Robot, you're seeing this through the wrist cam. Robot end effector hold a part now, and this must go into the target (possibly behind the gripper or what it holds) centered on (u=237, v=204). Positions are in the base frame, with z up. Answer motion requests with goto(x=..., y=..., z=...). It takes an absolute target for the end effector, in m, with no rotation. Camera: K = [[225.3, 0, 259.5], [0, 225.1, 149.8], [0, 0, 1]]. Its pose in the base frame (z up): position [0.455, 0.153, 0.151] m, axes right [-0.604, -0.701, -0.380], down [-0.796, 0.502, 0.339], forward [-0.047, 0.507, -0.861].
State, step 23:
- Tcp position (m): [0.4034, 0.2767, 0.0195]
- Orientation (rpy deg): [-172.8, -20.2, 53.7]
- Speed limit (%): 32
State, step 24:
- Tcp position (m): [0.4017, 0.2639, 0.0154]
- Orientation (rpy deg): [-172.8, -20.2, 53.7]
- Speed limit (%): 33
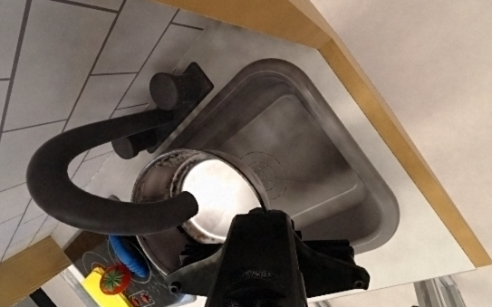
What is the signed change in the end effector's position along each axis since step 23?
[-0.0017, -0.0128, -0.0041]

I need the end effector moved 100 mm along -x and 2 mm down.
goto(x=0.3017, y=0.2639, z=0.0134)

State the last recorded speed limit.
33%
